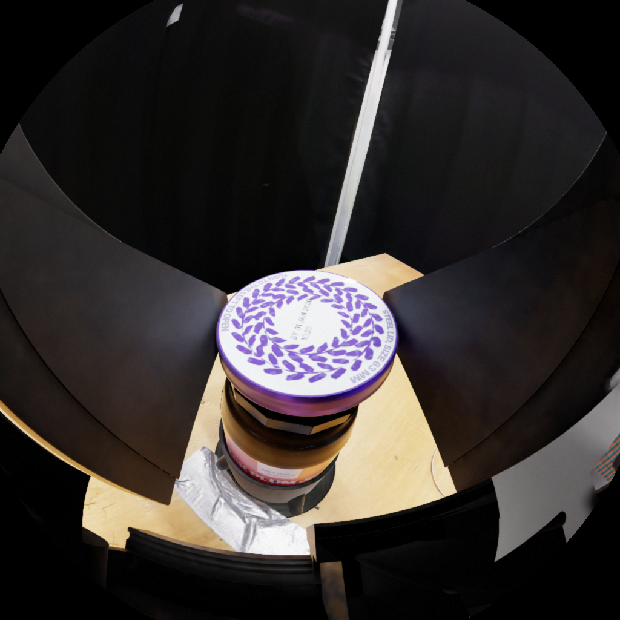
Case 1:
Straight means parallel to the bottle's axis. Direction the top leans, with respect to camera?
Toward the camera.

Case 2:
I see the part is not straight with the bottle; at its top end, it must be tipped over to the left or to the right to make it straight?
It must be tipped to the right.

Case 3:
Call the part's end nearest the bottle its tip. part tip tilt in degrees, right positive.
9

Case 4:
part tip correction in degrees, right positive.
-9
